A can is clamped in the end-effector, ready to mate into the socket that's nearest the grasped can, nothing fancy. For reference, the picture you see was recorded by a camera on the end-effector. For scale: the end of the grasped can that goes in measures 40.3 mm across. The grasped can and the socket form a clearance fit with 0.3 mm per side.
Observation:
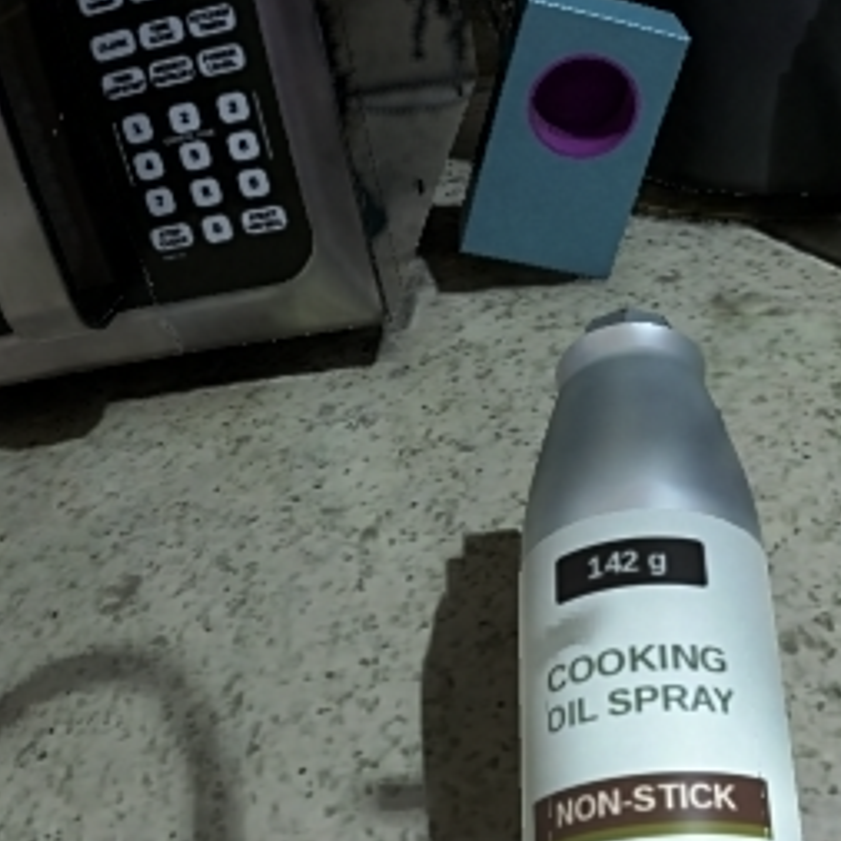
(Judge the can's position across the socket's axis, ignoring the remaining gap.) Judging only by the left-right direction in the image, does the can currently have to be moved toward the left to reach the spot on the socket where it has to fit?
No
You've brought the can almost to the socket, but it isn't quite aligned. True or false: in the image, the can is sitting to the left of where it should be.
True
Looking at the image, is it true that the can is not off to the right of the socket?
Yes
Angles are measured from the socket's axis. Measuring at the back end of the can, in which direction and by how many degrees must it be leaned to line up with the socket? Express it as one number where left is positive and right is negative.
-7°
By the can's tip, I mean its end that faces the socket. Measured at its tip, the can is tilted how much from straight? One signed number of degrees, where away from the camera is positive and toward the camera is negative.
-15°
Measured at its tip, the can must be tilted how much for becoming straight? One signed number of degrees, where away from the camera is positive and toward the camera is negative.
+15°
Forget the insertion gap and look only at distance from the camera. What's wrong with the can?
Too close to the camera.
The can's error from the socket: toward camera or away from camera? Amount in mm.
Toward camera, 2.5 mm.
